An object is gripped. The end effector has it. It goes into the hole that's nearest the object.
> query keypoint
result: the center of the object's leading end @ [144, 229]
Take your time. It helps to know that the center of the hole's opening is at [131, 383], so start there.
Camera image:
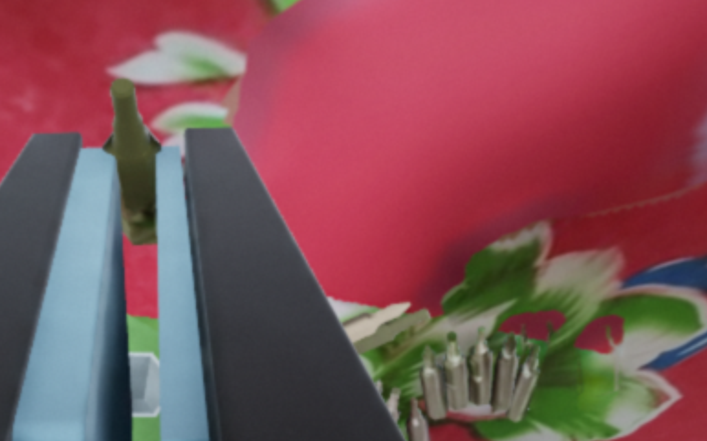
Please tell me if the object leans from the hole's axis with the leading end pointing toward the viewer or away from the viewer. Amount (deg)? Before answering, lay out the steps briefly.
If it were straight, the object would be seen about 34° from end-on
It's seen about 25° from end-on
Its rear end leans 34 - 25 = 9° toward the viewer, so its leading end points away from the viewer
Final answer: 9° away

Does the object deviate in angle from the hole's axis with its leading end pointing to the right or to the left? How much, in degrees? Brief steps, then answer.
Leading end at [144, 229]
20 mm back along its center line: [127, 122]
If it were straight, that would be at [159, 89]
The difference has a component of 27.8 px to the left
At about 12.87 px/mm, that's 27.8 / 12.87 = 2.2 mm
Its rear end leans asin(2.2 / 20) = 6° that way, so its leading end points to the right
Final answer: 6° right

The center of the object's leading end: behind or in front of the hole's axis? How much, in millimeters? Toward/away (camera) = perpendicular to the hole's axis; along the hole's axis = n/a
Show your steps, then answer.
Leading end at [144, 229], hole at [131, 383]
Gap along the axis ≈ 31.7 mm
Pushed straight in, it lands at [130, 362]
Its miss has a component of 20.8 px away from the viewer
Scale that way ≈ 7.13 px/mm
Offset = 20.8 / 7.13 = 2.9 mm
Final answer: 2.9 mm behind
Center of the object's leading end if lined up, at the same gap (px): [146, 254]
